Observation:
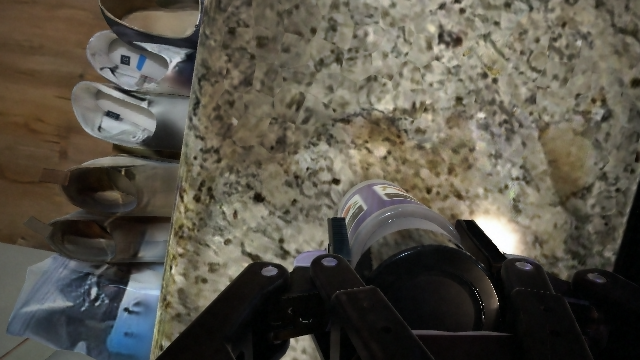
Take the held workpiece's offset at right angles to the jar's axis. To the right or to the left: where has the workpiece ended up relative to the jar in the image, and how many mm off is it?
To the left, 2.8 mm

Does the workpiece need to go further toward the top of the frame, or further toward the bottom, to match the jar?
Further toward the top
